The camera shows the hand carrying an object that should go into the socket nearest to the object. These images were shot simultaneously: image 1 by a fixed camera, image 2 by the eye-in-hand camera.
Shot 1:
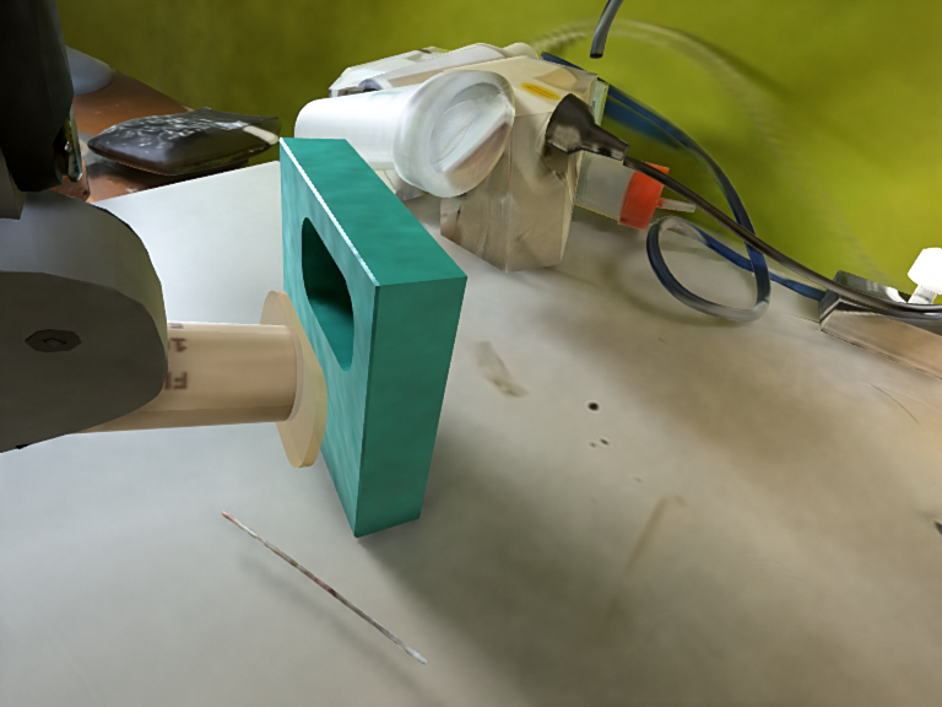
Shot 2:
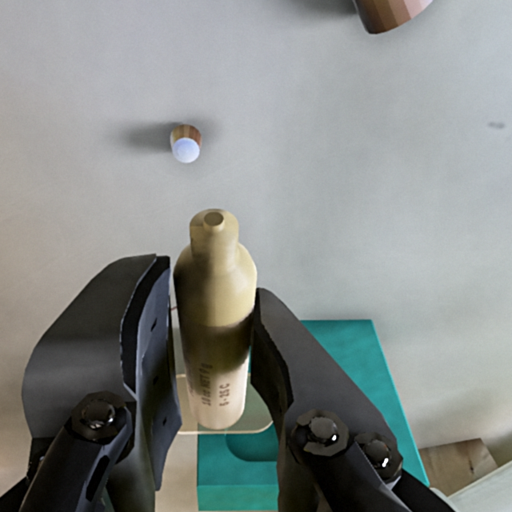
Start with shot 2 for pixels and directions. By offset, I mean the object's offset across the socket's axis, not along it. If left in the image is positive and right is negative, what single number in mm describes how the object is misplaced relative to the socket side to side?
+23.8 mm
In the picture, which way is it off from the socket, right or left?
left
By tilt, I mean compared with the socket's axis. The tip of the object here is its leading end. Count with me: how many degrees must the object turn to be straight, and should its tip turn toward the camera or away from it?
12 degrees, toward the camera.
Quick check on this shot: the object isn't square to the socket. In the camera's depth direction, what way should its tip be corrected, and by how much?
Toward the camera, 12°
